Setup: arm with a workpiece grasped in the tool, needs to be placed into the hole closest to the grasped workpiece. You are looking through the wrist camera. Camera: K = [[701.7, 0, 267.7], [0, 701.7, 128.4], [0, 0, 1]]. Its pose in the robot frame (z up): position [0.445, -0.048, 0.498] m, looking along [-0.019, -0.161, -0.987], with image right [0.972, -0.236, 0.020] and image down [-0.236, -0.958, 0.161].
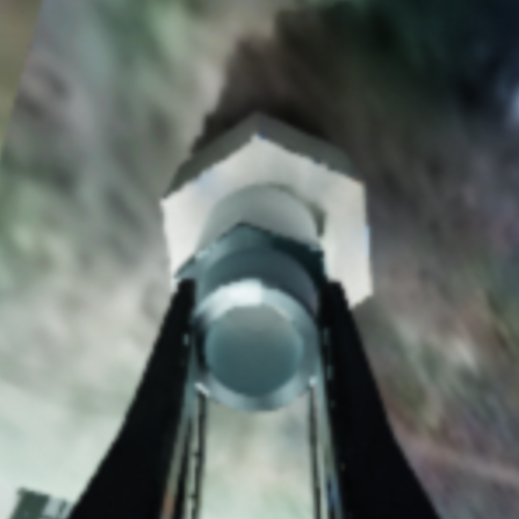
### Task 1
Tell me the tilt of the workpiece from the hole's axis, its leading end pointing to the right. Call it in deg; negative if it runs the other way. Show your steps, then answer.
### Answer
Leading end at (258, 243)
50 mm back along its center line: (255, 323)
If it were straight, that would be at (260, 326)
The difference has a component of 5.0 px to the left
At about 5.18 px/mm, that's 5.0 / 5.18 = 1.0 mm
Its tail end leans asin(1.0 / 50) = 1° that way, so its leading end points to the right
=> 1

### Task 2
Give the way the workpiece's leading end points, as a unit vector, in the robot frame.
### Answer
[0.02, -0.01, -1.00]

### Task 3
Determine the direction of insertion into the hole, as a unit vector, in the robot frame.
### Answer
[0.00, 0.00, -1.00]

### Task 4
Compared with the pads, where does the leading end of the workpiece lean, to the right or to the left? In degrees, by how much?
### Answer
0°

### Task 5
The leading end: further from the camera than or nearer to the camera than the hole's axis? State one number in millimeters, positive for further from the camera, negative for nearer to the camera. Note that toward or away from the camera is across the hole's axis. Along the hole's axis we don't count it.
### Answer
-1.8
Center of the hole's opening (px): (268, 248)
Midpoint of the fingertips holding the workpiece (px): (255, 301)
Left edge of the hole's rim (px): (200, 251)
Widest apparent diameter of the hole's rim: 136 px
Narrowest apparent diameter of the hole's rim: 129 px
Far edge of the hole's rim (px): (271, 312)

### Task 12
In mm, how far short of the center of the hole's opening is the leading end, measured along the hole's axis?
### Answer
Hard to tell from this far: about 0 to 11 mm. A closer look would help.
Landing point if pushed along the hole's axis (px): (258, 242)
